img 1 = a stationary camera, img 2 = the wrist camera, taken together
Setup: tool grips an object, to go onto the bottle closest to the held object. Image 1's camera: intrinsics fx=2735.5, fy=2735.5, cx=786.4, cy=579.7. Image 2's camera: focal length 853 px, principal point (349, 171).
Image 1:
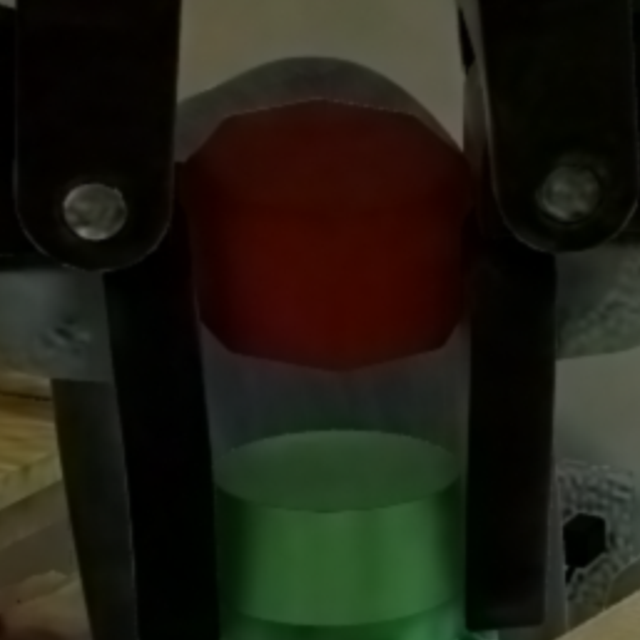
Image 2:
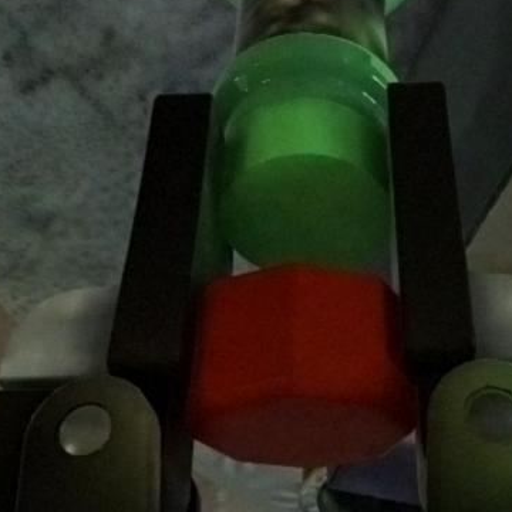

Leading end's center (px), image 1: (329, 298)
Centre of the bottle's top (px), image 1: (336, 468)
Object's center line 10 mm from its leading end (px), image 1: (327, 193)
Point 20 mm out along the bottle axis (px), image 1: (329, 246)
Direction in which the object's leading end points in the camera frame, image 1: [-0.07, 0.82, 0.57]
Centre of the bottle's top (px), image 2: (306, 220)
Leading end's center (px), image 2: (303, 317)
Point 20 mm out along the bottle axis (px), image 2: (302, 348)
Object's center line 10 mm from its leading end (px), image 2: (302, 403)
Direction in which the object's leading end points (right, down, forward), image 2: [-0.02, -0.80, 0.59]
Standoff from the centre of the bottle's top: 15 mm
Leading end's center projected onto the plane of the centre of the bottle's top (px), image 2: (306, 221)
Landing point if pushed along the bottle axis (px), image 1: (335, 469)

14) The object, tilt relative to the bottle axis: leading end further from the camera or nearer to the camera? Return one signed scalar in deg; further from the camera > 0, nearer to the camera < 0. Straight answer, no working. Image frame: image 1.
13.5

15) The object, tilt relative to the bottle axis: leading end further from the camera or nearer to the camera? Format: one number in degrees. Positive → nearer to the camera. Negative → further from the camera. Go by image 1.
-13.5
